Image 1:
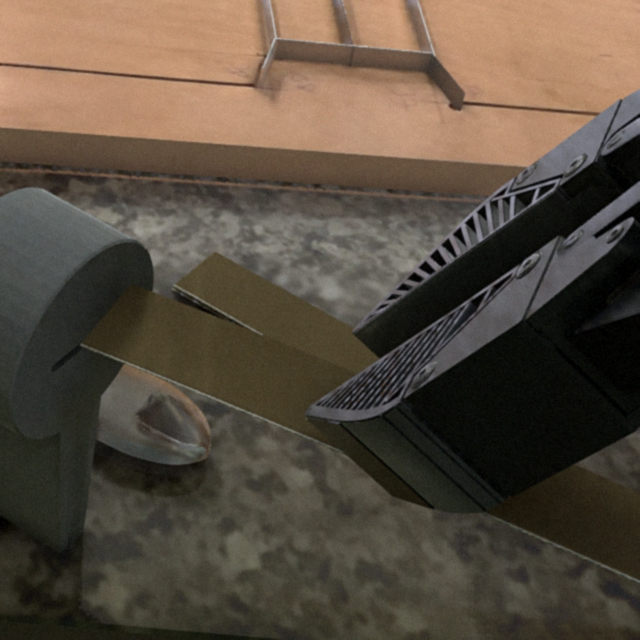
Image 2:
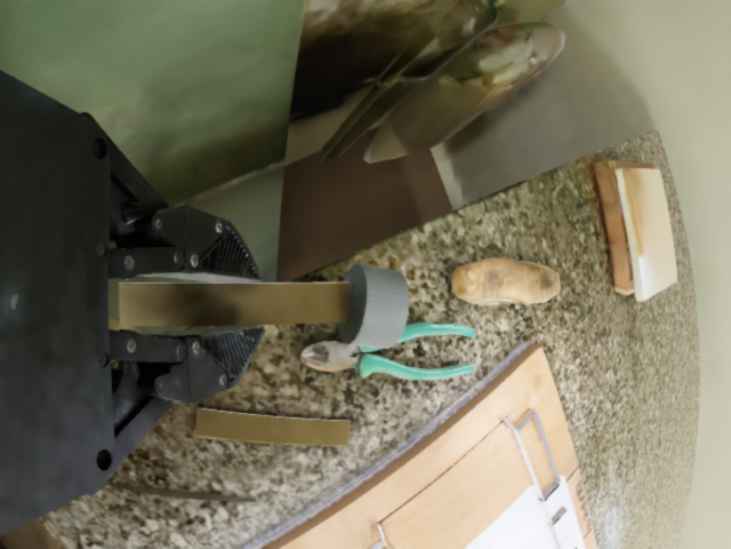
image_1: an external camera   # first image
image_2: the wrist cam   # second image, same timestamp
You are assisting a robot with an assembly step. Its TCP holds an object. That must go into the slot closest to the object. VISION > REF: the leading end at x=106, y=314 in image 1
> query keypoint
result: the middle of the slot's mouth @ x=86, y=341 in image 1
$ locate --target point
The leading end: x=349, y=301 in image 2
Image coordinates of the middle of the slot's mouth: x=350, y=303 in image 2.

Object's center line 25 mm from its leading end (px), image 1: x=206, y=356
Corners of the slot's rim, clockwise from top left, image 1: x=52, y=366, x=120, y=309, x=119, y=317, x=51, y=374
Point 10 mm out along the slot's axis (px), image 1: x=121, y=361
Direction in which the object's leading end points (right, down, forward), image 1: [-0.91, -0.37, 0.18]
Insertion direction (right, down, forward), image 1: [-0.84, -0.46, 0.29]
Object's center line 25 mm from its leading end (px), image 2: x=309, y=302
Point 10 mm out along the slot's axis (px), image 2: x=336, y=301
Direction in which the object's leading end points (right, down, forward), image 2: [0.93, 0.00, 0.37]
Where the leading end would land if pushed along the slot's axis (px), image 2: x=358, y=303
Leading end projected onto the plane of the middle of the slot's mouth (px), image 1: x=87, y=303
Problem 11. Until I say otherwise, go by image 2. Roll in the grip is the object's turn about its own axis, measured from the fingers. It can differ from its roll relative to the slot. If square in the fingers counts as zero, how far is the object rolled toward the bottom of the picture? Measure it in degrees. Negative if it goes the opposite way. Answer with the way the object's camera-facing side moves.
+1.1
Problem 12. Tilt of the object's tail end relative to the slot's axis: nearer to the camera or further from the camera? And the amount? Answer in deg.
0.2° nearer
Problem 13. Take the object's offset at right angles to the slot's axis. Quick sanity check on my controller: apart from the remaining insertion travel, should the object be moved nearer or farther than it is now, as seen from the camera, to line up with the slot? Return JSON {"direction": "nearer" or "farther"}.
{"direction": "farther"}
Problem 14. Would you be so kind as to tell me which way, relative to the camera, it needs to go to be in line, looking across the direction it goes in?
Away from the camera
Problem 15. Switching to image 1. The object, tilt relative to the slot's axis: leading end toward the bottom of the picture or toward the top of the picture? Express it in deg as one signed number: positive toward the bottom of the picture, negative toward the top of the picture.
+6.8
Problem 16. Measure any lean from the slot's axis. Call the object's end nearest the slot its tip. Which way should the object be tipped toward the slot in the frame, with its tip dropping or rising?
rising
